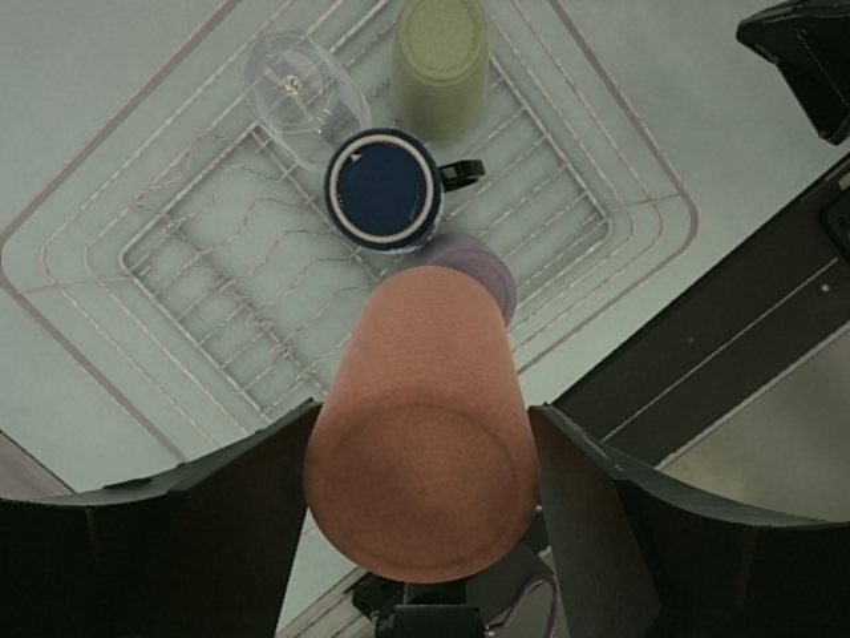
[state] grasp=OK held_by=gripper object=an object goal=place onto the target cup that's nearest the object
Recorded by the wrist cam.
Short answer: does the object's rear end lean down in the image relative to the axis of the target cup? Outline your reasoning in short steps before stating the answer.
Leading end at (430, 340)
50 mm back along its center line: (428, 374)
If it were straight, that would be at (430, 366)
The difference has a component of 7.6 px down in the image
At about 2.07 px/mm, that's 7.6 / 2.07 = 3.7 mm
Its rear end leans asin(3.7 / 50) = 4° that way, so its leading end points up in the image
Answer: yes
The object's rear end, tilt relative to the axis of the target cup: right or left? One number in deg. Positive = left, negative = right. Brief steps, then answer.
Leading end at (430, 340)
50 mm back along its center line: (428, 374)
If it were straight, that would be at (430, 366)
The difference has a component of 2.4 px left
At about 2.17 px/mm, that's 2.4 / 2.17 = 1.1 mm
Its rear end leans asin(1.1 / 50) = 1° that way, so its leading end points right
Answer: 1
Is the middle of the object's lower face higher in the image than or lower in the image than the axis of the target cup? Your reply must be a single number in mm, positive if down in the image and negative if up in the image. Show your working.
Leading end at (430, 340), target cup at (468, 300)
Gap along the axis ≈ 13.1 mm
Pushed straight on, it lands at (430, 335)
Its miss has a component of 35.0 px down in the image
Scale that way ≈ 1.61 px/mm
Offset = 35.0 / 1.61 = 21.7 mm
Answer: 21.7
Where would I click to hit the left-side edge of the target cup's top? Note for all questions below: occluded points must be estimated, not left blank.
(419, 300)
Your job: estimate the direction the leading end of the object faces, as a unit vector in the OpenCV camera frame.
[0.03, -0.26, 0.96]
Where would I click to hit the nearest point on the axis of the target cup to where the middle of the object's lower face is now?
(470, 303)
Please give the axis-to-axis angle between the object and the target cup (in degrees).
4
